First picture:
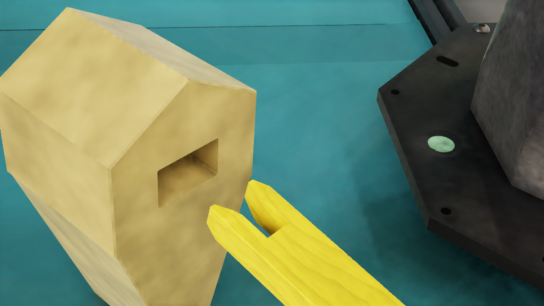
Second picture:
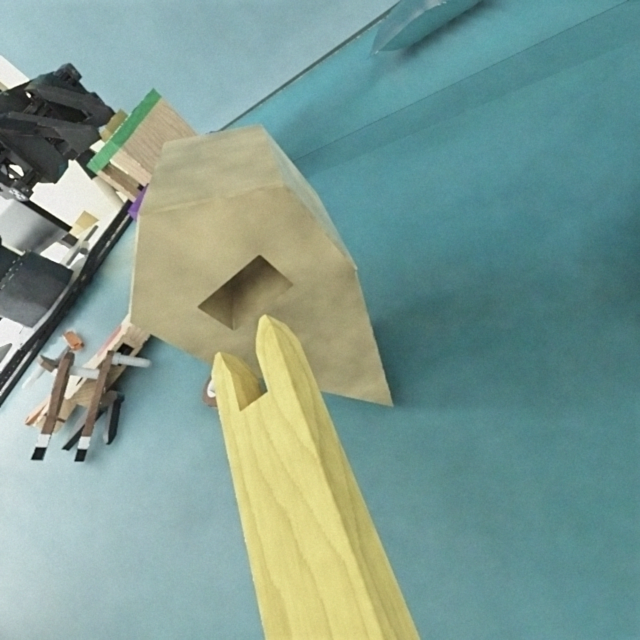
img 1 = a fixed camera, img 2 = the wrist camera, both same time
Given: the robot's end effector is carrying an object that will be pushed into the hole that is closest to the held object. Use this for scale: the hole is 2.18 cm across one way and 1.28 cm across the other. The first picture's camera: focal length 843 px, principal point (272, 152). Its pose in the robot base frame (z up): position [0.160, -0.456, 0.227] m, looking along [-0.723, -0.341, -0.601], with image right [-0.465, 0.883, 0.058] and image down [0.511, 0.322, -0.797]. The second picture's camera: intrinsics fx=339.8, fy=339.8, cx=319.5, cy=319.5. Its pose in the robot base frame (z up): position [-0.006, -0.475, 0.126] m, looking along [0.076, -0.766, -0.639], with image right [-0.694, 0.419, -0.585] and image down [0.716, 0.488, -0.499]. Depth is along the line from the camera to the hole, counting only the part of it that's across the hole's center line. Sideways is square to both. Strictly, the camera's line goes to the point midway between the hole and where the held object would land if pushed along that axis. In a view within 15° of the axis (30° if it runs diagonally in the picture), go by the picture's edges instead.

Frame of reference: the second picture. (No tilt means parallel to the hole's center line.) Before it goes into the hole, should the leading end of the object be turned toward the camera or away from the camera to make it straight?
away
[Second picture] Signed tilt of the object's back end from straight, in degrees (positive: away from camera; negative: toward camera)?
+9.3°
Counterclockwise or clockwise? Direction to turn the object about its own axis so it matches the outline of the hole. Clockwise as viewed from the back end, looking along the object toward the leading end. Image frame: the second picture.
Clockwise
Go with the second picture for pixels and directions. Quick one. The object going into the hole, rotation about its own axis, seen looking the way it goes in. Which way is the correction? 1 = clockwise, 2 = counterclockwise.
1
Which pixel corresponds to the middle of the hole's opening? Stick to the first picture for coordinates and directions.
(188, 172)
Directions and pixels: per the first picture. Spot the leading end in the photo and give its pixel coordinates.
(229, 200)
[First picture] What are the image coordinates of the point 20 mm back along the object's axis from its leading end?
(284, 250)
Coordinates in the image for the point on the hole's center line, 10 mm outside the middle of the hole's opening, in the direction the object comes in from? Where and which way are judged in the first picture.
(214, 190)
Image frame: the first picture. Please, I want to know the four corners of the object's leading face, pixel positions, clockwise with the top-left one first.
(208, 206), (253, 177), (248, 194), (204, 224)
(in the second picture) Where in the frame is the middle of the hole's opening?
(245, 295)
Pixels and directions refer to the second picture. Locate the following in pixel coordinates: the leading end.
(249, 339)
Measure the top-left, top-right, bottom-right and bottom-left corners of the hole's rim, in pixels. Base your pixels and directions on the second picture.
(196, 307), (259, 253), (294, 284), (234, 331)
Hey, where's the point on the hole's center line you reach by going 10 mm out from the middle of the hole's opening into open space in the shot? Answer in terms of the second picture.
(248, 321)
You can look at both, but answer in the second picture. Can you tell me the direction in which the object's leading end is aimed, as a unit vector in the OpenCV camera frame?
[-0.35, -0.75, 0.56]
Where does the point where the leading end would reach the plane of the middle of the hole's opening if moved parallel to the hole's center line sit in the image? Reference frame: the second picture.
(245, 295)
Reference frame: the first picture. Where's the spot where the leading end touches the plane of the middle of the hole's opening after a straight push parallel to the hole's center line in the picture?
(188, 172)
